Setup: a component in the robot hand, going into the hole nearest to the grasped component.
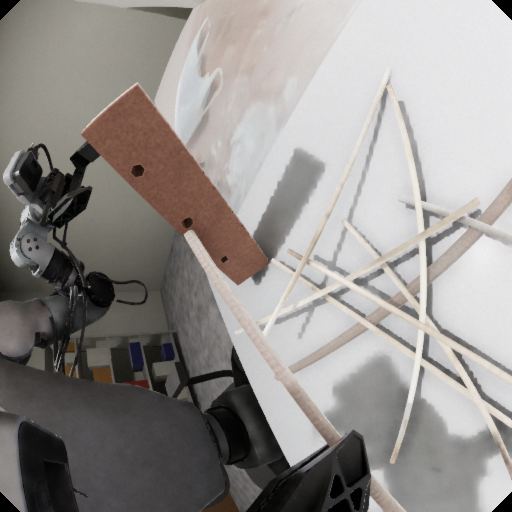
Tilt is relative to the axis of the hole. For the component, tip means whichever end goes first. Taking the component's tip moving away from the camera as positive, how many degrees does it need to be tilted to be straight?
5°
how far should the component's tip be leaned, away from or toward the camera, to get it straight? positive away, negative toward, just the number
+5°
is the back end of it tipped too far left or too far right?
right
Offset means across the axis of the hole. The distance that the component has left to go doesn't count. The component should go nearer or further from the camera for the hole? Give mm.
Nearer, 2.1 mm.
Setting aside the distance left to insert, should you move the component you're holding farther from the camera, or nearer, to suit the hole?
Nearer
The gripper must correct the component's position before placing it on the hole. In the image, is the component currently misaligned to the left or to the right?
To the left
